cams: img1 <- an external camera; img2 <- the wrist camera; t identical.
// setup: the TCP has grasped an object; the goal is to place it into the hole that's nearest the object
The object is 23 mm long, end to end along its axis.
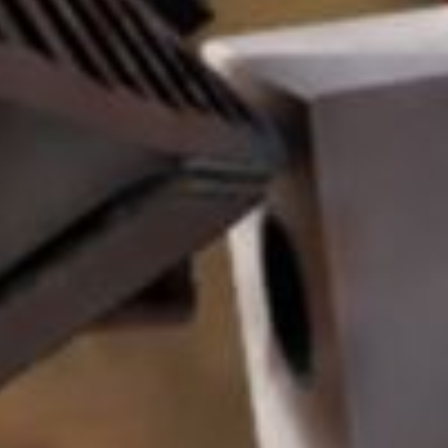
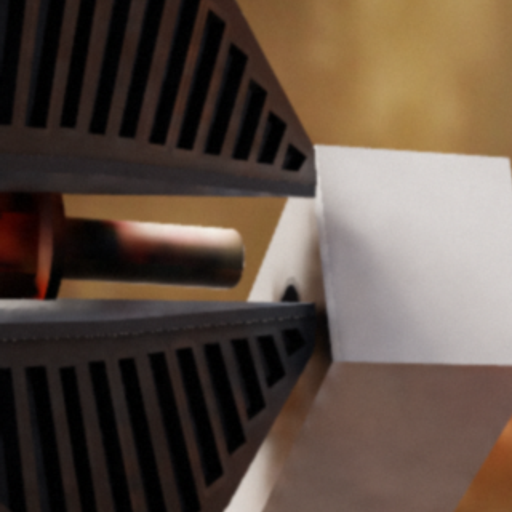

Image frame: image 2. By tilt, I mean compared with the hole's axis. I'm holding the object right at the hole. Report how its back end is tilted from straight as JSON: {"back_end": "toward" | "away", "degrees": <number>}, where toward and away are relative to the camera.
{"back_end": "toward", "degrees": 8}

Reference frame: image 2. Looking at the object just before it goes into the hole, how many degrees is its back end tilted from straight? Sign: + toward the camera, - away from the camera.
+8°

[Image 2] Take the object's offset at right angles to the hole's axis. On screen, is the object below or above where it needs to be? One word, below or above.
above

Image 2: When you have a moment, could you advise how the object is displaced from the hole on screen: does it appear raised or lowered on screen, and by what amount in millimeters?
Raised, 6.9 mm

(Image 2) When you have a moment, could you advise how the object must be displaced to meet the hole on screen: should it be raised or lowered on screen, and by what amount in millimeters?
Lowered, 6.9 mm

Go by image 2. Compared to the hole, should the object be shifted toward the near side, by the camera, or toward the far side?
Toward the near side, 4.6 mm.

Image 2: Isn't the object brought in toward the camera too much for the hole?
No
